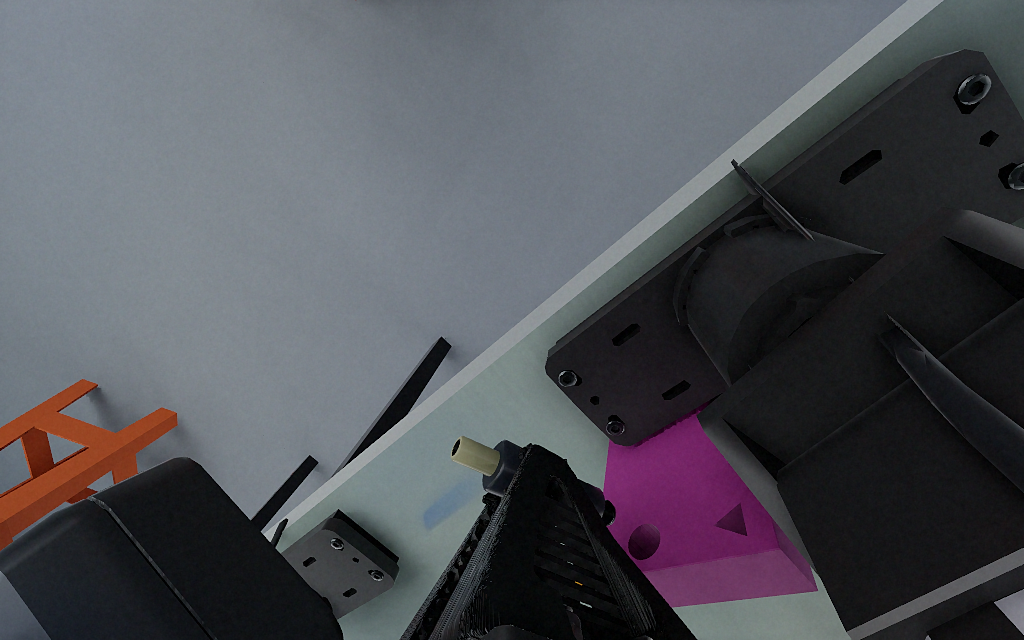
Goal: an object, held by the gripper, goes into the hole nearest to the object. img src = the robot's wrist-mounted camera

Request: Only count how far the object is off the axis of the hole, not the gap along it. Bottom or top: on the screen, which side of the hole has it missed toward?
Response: bottom
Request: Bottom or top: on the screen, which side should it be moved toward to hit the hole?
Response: top
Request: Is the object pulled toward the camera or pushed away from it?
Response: pulled
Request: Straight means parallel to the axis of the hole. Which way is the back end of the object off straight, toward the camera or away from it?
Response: Toward the camera, by 2°.
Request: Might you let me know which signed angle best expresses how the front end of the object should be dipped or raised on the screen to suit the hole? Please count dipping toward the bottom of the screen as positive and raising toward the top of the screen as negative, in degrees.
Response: +17°
